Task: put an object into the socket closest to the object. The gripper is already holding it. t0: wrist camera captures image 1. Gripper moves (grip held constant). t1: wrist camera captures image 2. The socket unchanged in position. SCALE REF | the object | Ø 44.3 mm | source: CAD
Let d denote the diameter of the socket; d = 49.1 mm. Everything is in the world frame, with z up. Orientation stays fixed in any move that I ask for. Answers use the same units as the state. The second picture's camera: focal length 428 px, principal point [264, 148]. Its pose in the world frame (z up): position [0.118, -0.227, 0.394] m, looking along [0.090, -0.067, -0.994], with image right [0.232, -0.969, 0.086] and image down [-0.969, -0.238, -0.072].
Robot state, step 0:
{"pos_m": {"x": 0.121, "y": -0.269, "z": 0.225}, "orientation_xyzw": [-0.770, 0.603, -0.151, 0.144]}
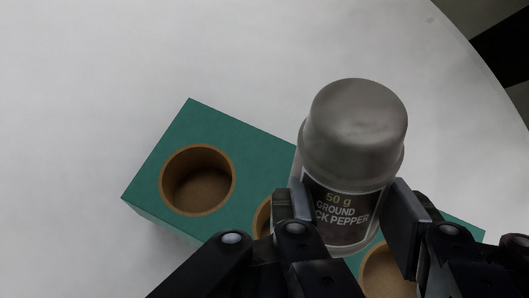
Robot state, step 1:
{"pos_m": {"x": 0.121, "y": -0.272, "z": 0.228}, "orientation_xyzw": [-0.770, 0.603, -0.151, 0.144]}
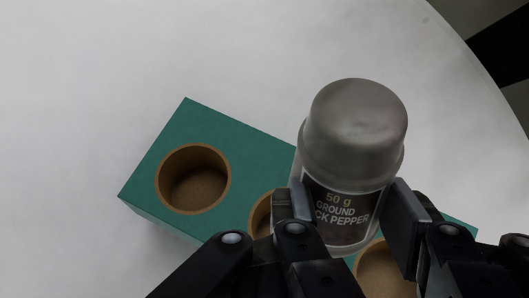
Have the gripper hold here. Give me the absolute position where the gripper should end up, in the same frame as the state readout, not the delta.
{"x": 0.121, "y": -0.272, "z": 0.228}
